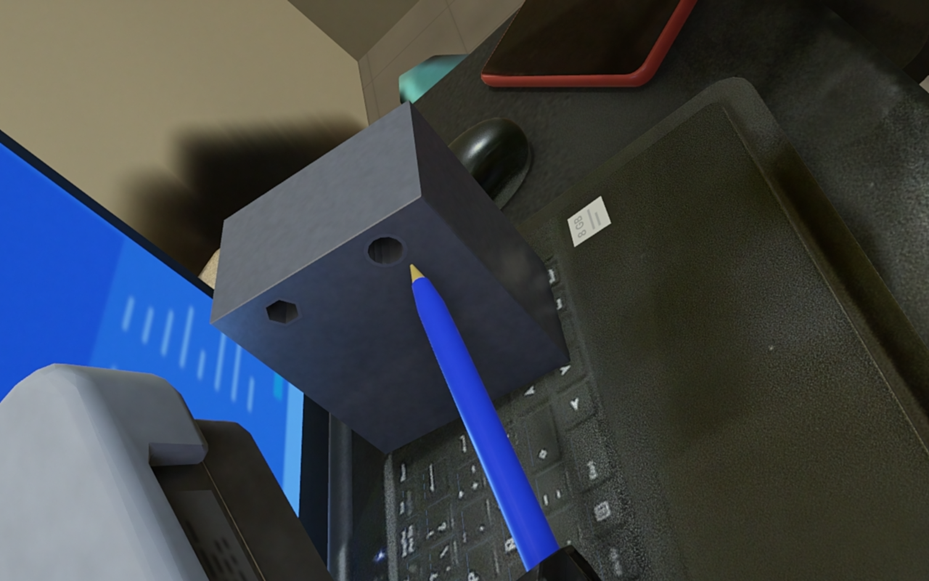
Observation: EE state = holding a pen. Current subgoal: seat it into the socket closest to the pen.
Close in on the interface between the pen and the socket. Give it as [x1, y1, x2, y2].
[340, 220, 470, 350]
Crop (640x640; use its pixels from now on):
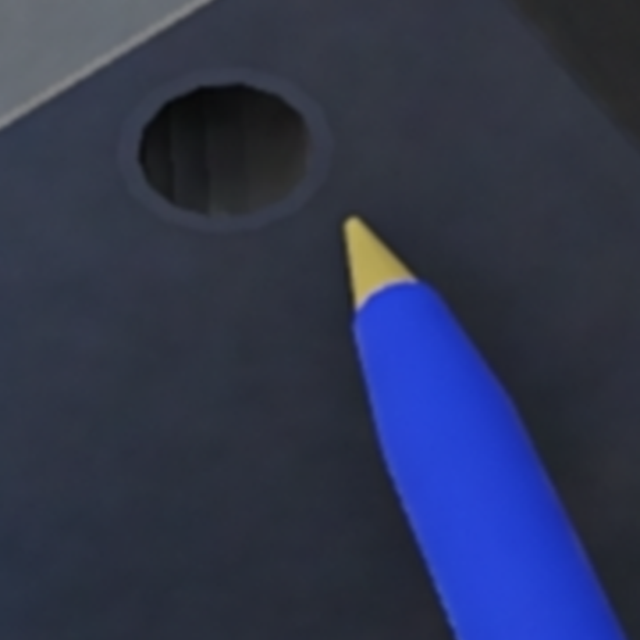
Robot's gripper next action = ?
Swing the pen's tail end 11° to the left and 4° further from the camera, pivoting on its leading end. Shift the pen 8.0 mm to the left and 1.7 mm further from the camera. Then push it straight in.
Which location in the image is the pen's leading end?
x=353, y=224
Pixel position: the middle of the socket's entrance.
x=225, y=151
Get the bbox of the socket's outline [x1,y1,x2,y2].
[138, 83, 312, 216]
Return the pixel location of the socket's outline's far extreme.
x=232, y=217
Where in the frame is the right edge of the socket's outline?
x=314, y=143
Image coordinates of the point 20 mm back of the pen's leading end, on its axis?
x=437, y=415
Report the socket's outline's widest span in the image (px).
174
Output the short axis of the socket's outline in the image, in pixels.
132
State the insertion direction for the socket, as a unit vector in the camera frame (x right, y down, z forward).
[-0.11, -0.68, 0.72]
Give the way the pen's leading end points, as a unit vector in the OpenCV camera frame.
[-0.30, -0.61, 0.73]
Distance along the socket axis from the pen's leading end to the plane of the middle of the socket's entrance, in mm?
10.3 mm
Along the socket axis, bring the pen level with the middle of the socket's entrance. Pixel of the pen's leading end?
x=342, y=122
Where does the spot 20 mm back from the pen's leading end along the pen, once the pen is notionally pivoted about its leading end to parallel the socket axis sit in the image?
x=375, y=440
